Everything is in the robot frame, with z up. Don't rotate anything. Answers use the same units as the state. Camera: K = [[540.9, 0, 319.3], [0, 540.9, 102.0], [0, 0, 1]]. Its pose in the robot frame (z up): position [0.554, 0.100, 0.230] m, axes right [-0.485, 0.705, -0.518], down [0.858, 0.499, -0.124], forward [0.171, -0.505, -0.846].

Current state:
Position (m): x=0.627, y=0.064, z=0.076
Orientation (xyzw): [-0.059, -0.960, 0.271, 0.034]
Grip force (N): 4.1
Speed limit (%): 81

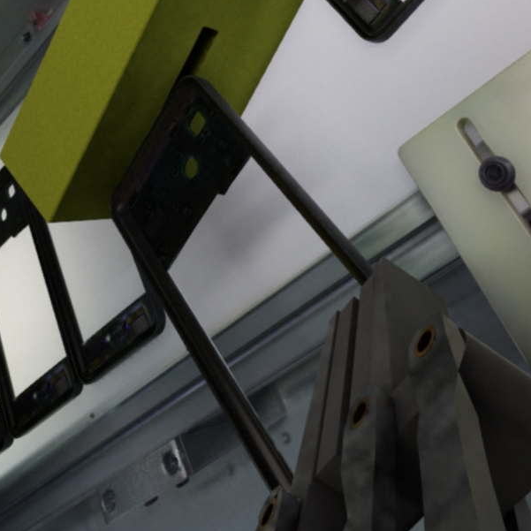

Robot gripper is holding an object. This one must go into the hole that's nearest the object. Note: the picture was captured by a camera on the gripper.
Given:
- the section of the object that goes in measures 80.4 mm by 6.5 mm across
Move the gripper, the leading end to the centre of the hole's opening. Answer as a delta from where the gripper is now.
x=-0.014, y=-0.007, z=-0.010
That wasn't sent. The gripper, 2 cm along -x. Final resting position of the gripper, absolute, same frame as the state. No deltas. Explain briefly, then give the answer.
Now at x=0.627, y=0.064, z=0.076
Move by x=-0.020, y=0.000, z=0.000
x: 0.627 - 0.020 = 0.607
y: 0.064 + 0.000 = 0.064
z: 0.076 + 0.000 = 0.076
Answer: x=0.607, y=0.064, z=0.076
